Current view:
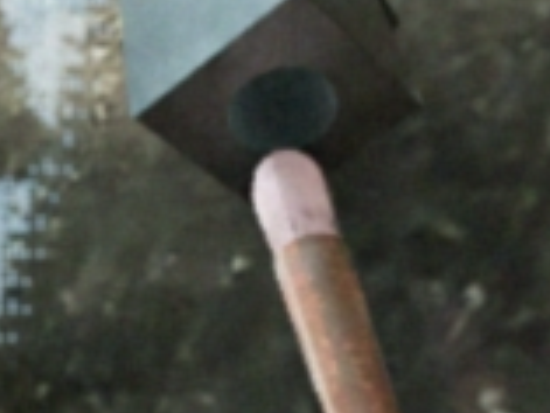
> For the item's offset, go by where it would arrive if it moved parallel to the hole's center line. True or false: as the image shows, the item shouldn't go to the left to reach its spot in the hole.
True
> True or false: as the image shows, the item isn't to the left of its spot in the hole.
False
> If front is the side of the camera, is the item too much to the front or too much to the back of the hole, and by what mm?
Too much to the back, 4 mm.
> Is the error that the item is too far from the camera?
Yes
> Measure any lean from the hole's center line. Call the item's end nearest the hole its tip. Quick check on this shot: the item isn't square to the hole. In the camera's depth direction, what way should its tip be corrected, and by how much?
Away from the camera, 10°
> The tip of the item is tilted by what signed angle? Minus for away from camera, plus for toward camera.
+10°
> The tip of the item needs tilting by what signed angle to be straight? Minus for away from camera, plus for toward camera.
-10°
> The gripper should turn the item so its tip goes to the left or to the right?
So the tip goes to the right.
